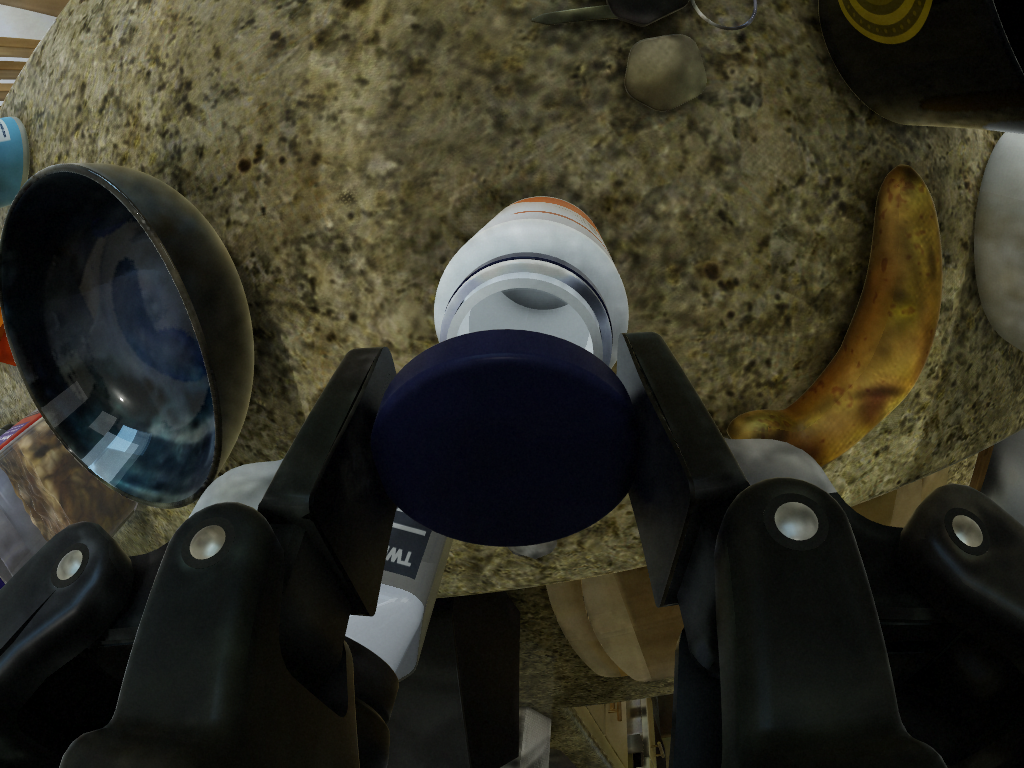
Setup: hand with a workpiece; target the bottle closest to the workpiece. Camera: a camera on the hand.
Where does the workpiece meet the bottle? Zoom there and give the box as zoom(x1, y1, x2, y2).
zoom(280, 280, 690, 690)
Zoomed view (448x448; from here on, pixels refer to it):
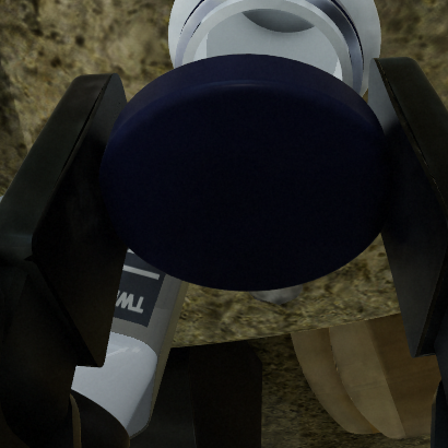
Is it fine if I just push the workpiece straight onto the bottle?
No. Swing the workpiece's tail end 7.4° left and 8.1° toward the camera, pivoting on its leading end. Then guide it straight on.
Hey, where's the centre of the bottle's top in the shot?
(266, 82)
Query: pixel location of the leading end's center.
(247, 176)
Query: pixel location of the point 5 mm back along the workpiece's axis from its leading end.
(247, 202)
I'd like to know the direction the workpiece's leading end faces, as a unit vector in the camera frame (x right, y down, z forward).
[-0.01, -0.60, 0.80]
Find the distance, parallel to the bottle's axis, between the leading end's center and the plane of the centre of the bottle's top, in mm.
31.6 mm
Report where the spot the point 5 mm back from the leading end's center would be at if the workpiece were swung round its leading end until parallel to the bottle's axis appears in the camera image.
(243, 198)
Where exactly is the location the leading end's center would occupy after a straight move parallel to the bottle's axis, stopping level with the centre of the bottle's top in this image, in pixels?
(265, 82)
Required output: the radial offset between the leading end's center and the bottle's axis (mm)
0.0 mm
